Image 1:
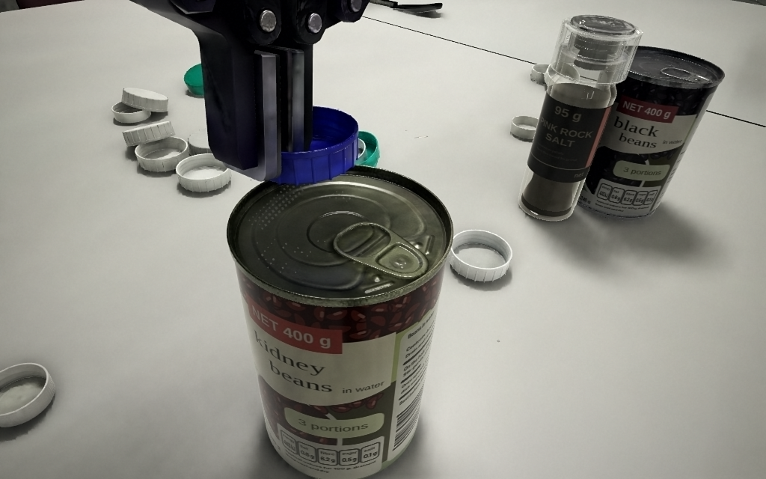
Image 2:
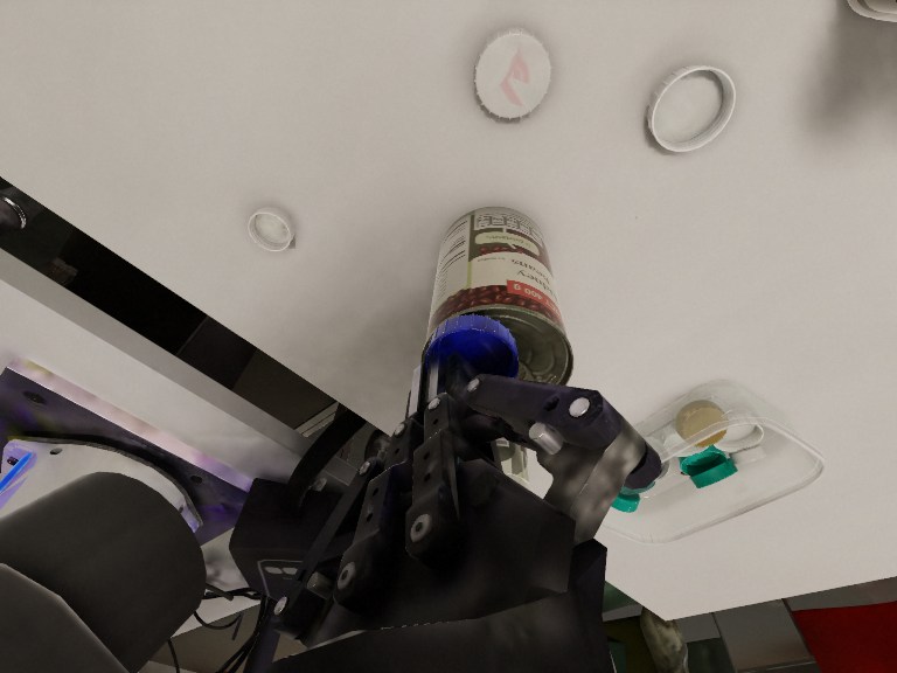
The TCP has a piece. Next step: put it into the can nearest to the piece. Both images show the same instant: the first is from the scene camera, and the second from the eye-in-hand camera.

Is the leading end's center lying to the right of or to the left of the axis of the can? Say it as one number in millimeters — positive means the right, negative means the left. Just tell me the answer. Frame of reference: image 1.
-12.7
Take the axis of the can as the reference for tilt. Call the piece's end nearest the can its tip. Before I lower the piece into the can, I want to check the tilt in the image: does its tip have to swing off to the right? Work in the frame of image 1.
No
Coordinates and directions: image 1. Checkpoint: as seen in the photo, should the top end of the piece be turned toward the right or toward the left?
right
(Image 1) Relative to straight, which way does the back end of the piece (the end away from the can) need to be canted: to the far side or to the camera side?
Camera side
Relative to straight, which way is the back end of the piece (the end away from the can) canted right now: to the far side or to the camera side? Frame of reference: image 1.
Far side
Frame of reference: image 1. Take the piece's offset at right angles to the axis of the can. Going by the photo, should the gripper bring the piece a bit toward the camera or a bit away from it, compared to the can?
A bit toward the camera, 21.8 mm.
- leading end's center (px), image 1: [302, 158]
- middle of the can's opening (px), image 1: [342, 219]
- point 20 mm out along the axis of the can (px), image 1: [342, 167]
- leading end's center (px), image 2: [472, 349]
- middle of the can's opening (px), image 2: [496, 368]
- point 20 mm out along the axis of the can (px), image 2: [497, 399]
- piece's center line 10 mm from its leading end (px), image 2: [471, 363]
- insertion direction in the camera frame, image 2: [0.06, -0.64, 0.76]
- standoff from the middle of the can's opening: 11.1 mm
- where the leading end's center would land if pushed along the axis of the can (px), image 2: [473, 333]
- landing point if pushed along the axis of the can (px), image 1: [304, 185]
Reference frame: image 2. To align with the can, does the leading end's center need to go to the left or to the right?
right
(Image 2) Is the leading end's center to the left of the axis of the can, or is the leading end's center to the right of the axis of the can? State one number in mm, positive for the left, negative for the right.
10.9
